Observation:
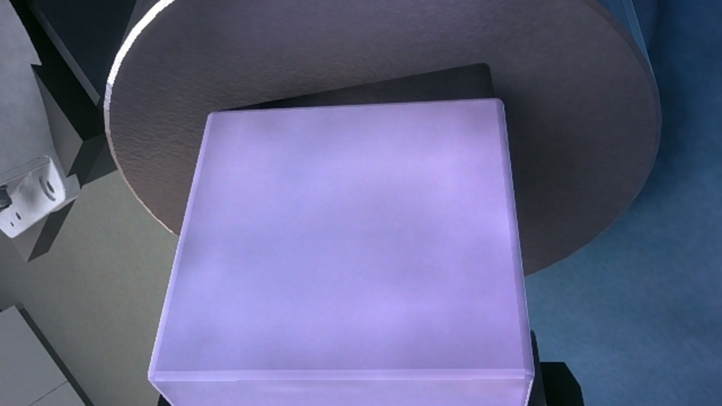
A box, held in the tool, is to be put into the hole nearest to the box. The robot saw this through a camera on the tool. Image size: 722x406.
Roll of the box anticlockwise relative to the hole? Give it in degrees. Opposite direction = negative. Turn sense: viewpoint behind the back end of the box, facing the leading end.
-10
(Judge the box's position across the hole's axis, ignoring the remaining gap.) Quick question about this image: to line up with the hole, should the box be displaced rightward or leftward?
It should be displaced rightward.
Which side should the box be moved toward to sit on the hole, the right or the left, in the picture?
right
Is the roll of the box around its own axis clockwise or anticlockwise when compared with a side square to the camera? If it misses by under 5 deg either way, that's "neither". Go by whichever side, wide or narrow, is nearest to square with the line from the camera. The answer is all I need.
anticlockwise
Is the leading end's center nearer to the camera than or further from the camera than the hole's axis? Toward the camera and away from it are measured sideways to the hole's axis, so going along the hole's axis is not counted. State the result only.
nearer
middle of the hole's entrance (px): [378, 174]
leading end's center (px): [365, 190]
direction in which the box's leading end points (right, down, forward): [0.04, -0.80, 0.60]
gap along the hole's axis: 7 mm
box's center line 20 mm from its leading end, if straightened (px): [361, 275]
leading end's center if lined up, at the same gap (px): [377, 202]
